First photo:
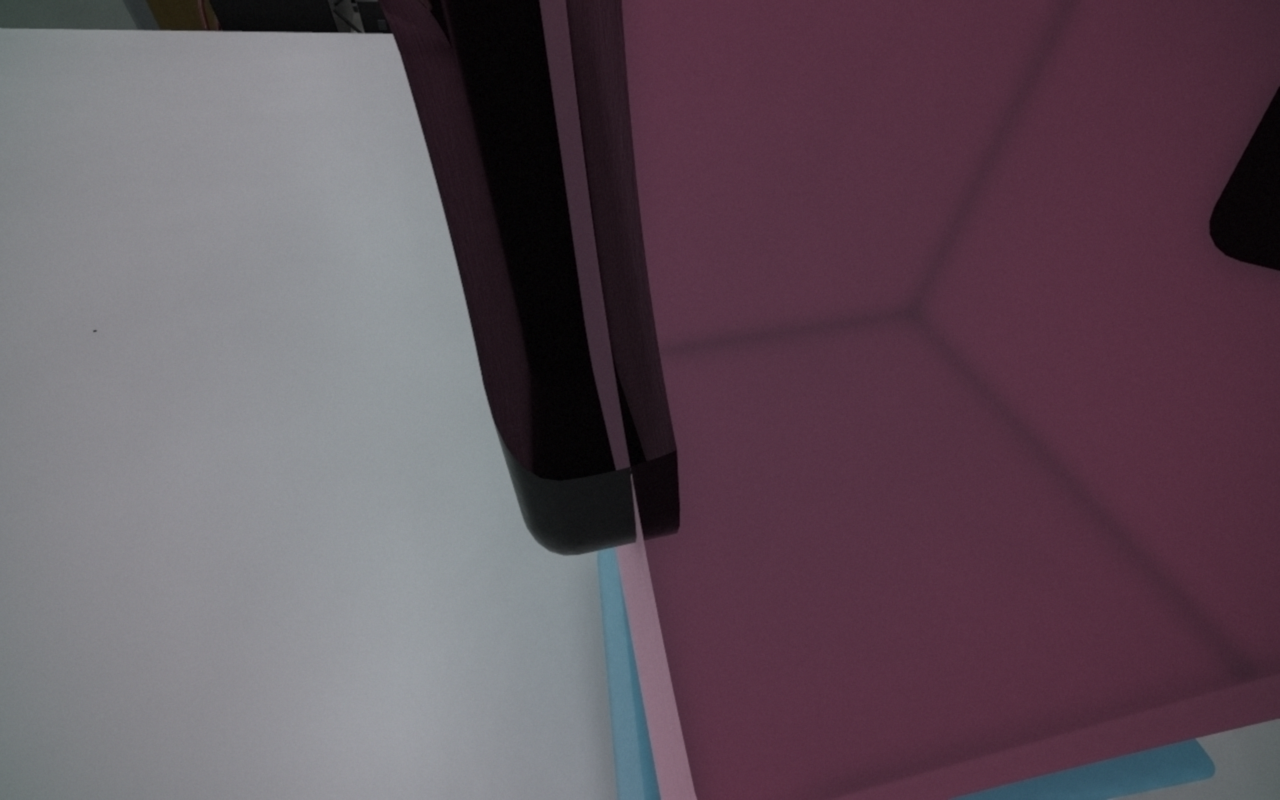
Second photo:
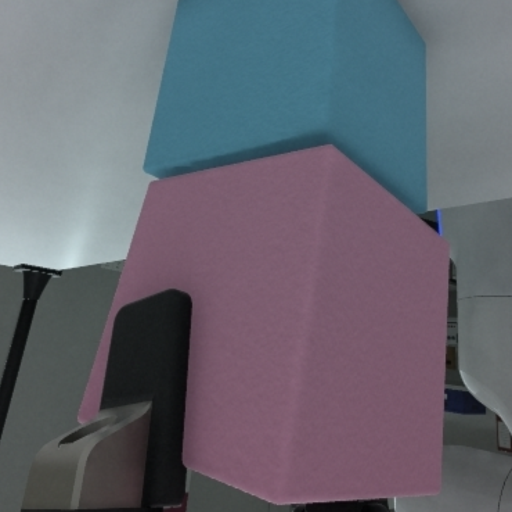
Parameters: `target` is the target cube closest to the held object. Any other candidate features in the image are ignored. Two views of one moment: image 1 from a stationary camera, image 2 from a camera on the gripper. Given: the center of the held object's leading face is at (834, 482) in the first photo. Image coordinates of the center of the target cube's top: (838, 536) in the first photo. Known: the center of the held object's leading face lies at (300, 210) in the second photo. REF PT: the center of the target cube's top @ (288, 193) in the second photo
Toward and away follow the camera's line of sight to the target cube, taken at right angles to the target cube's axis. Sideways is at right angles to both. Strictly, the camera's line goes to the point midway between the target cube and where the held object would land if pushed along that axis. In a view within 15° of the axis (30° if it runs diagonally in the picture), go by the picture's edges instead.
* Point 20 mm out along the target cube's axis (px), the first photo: (905, 443)
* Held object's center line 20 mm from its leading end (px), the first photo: (889, 378)
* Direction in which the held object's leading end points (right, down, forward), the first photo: [0.02, 0.67, 0.75]
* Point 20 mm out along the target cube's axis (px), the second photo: (281, 263)
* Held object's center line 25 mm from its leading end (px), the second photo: (284, 301)
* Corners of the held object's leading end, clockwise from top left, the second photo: (148, 179), (332, 140), (451, 241), (282, 248)
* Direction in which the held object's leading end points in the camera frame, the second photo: [0.18, -0.90, 0.39]
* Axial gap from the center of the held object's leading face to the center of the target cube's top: 0.0057 m
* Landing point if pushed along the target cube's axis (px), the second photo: (301, 191)
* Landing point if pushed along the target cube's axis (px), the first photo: (820, 505)
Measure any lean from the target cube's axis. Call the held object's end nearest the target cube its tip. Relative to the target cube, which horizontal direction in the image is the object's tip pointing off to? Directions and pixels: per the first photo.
Right
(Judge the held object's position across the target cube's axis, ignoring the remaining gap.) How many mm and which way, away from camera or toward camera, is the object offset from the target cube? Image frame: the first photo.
2.9 mm away from the camera.
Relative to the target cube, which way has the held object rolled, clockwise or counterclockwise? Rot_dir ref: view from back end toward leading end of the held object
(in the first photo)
Counterclockwise
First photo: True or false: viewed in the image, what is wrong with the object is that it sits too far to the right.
False
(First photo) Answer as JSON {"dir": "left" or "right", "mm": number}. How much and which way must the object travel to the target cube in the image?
{"dir": "right", "mm": 4.0}
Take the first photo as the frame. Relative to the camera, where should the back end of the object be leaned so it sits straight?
Away from the camera
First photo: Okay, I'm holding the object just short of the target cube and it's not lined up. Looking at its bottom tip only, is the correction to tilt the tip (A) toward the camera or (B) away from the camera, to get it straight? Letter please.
A
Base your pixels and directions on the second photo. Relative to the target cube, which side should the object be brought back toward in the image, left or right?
Left
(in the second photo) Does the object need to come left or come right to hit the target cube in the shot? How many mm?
Left, 3.7 mm
